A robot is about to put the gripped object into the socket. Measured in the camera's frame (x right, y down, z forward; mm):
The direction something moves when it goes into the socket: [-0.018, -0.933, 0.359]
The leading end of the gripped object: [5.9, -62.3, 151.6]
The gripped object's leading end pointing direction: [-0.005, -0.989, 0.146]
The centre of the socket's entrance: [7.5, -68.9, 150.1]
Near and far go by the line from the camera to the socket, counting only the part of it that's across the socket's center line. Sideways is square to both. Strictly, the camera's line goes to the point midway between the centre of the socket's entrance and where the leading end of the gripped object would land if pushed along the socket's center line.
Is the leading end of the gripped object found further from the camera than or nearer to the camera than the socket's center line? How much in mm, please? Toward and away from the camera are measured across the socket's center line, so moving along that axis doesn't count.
3.6 mm further
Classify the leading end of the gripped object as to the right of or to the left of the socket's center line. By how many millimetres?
2.0 mm left
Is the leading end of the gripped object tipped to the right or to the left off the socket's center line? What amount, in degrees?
2° right
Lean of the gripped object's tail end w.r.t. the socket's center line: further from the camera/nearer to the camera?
Further
